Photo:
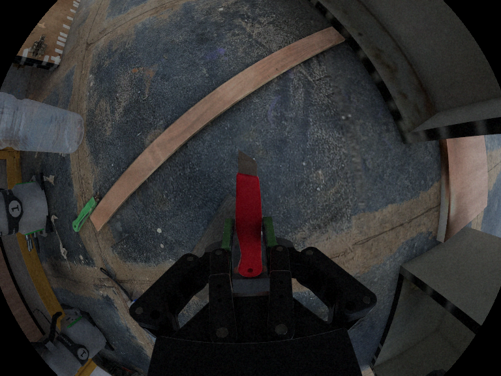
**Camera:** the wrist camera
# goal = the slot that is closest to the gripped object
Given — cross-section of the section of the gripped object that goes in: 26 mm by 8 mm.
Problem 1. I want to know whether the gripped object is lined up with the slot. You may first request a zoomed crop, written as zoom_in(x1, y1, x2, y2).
zoom_in(180, 190, 290, 300)
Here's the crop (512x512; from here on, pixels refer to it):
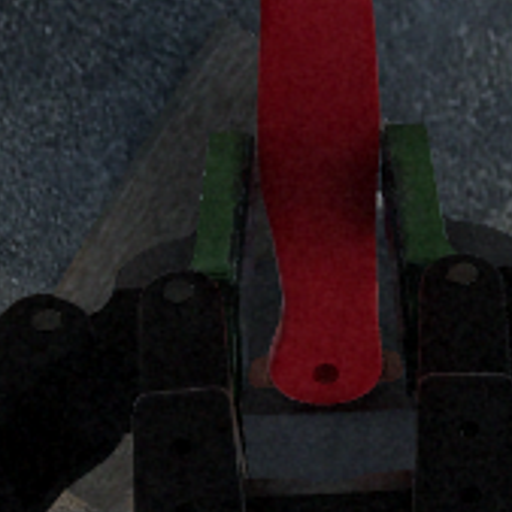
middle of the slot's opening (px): (325, 368)
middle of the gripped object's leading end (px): (326, 394)
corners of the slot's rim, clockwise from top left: (265, 358), (386, 352), (389, 378), (261, 384)
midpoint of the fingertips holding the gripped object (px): (319, 178)
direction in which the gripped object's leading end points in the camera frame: [0.02, 0.88, 0.47]
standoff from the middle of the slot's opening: 1 mm
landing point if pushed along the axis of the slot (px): (326, 397)
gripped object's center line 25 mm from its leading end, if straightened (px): (319, 303)

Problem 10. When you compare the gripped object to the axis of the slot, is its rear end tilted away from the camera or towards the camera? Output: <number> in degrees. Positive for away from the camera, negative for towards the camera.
-23

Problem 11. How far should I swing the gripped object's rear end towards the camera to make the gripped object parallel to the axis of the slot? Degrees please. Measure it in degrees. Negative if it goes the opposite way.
-23

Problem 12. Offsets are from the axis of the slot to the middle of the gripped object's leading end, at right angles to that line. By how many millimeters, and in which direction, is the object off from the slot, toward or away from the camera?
15 mm toward the camera

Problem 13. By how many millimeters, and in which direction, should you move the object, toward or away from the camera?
15 mm away from the camera
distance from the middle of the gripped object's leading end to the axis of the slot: 15 mm
